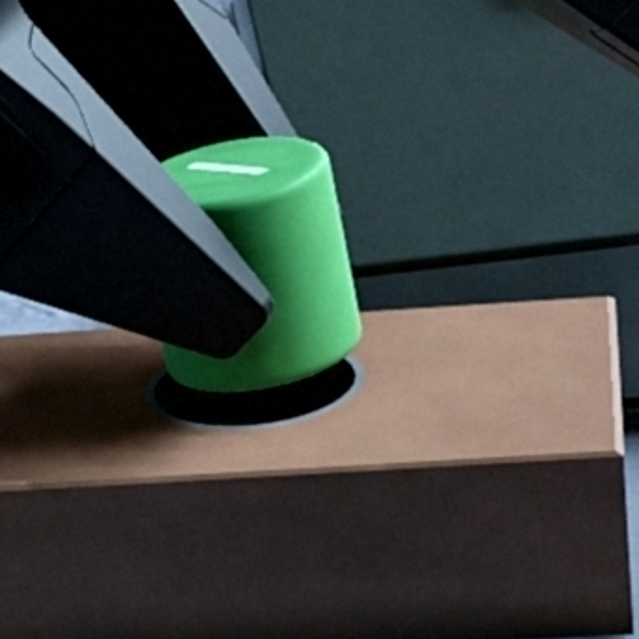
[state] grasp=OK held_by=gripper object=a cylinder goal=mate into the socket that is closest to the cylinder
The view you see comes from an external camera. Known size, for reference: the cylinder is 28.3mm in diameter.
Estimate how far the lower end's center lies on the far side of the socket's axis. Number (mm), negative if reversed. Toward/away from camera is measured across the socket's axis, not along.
2.3

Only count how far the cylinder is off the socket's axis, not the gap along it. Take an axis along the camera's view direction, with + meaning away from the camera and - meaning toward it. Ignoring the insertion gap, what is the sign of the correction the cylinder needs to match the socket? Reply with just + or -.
-

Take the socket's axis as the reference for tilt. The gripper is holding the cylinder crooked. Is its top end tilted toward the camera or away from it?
away
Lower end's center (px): (265, 354)
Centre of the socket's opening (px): (254, 383)
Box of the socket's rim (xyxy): [153, 343, 356, 426]
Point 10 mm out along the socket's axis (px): (247, 319)
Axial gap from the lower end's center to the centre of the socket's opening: 3.3 mm
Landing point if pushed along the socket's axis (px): (267, 376)
